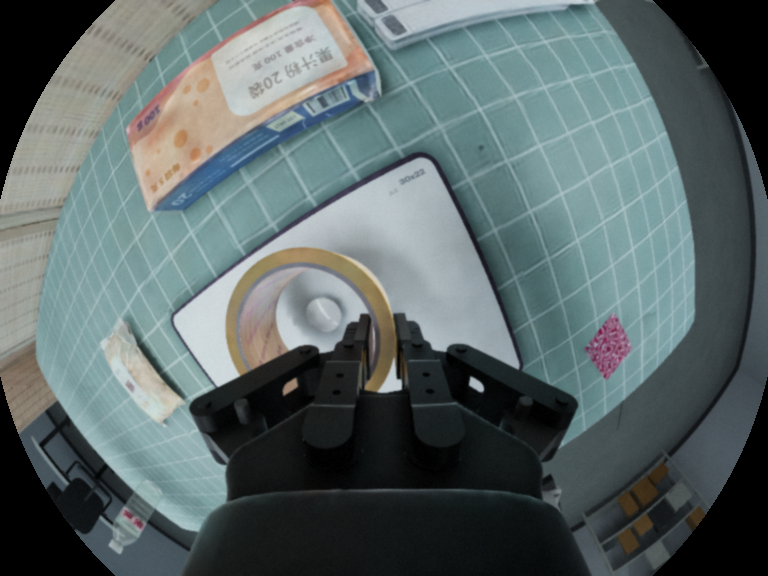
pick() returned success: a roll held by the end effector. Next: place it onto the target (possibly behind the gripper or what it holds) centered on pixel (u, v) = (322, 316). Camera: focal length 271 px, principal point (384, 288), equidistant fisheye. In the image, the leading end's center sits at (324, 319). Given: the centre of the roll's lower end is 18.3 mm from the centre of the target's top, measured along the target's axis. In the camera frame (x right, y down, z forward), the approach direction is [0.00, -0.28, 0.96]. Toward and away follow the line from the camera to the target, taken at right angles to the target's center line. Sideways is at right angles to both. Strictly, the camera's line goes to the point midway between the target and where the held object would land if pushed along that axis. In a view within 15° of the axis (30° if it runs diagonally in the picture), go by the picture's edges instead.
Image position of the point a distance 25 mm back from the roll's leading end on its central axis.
(316, 327)
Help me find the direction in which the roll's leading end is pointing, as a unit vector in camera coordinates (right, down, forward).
[-0.01, -0.08, 1.00]
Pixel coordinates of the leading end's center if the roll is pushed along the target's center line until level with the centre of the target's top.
(329, 310)
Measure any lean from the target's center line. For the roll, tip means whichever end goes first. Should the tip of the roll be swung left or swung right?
It should be swung left.
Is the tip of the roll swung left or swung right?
It's swung right.
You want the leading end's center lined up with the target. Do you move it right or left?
Left
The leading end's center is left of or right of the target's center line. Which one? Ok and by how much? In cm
0.25 cm right
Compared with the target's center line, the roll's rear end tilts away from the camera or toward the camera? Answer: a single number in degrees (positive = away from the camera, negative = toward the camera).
-10.2
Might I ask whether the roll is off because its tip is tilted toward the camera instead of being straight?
No
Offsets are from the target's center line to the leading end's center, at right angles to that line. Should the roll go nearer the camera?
No
